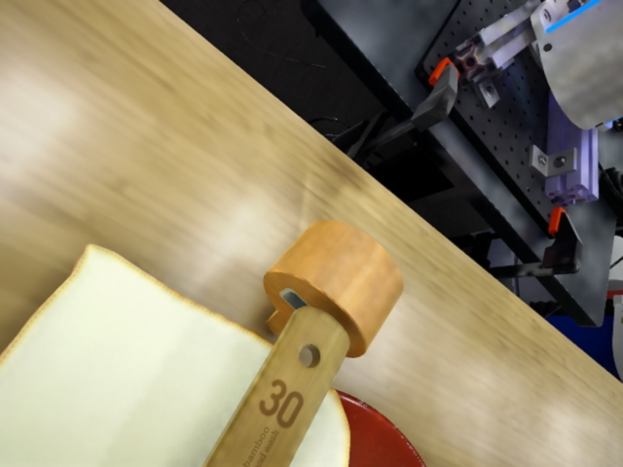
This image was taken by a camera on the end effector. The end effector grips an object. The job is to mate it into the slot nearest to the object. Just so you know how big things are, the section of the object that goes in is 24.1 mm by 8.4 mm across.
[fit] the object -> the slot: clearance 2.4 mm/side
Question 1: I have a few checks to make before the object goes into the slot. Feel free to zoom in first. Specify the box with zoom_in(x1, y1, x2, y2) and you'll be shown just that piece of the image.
zoom_in(130, 170, 420, 460)
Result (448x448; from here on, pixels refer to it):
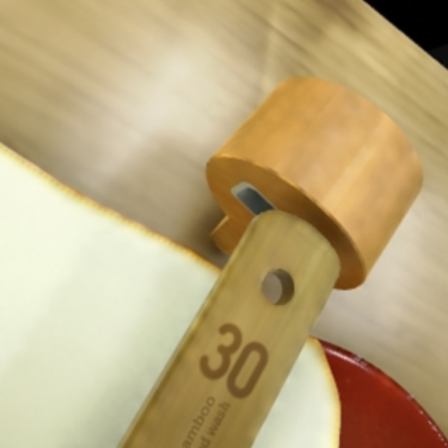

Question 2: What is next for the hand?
Tilt the object's rear end 6° to the left and 3° nearer to the camera, pivoting on its leading end. Turn it 4° clockwise, as seen from its rear end. Move the object 6 mm to the left and 18 mm further from the camera. Then guide it straight in.

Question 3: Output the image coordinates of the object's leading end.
(306, 226)

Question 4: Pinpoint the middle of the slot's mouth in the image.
(279, 226)

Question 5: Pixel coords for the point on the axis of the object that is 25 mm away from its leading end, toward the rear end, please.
(253, 318)

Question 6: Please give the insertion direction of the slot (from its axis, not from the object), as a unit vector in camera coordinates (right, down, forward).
[0.58, -0.64, 0.51]

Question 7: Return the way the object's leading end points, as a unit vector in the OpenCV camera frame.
[0.50, -0.72, 0.48]

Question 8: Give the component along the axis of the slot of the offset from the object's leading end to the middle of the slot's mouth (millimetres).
3 mm

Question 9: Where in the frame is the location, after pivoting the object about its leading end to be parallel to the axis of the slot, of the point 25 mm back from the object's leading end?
(244, 310)

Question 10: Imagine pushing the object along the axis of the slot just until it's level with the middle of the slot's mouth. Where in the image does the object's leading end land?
(312, 218)
